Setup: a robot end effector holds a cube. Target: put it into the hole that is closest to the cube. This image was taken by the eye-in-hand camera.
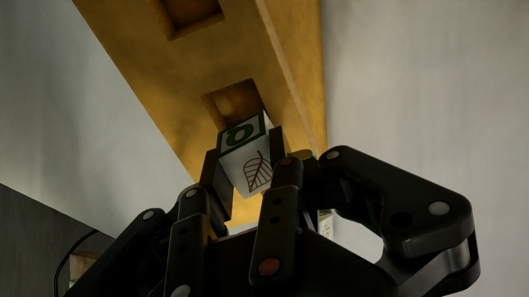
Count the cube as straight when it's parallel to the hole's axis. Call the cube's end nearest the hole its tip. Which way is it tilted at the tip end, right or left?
left
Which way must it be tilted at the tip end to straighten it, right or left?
right
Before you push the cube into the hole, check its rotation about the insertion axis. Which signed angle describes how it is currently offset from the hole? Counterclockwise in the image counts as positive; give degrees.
+8°
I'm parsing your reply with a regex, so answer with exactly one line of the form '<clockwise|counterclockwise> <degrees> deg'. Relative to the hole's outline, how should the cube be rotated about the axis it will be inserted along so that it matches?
clockwise 8 deg
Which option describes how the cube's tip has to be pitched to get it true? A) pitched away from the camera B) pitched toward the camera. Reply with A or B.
B
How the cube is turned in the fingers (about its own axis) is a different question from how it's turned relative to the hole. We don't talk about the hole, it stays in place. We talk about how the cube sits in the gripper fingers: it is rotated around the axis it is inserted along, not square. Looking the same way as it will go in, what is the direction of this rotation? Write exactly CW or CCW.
CCW
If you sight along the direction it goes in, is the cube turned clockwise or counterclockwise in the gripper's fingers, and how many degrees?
Counterclockwise, 9 degrees
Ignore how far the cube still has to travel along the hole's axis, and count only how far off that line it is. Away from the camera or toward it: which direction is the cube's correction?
Toward the camera.
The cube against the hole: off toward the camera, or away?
away
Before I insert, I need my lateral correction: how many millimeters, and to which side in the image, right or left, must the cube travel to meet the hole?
12 mm, left
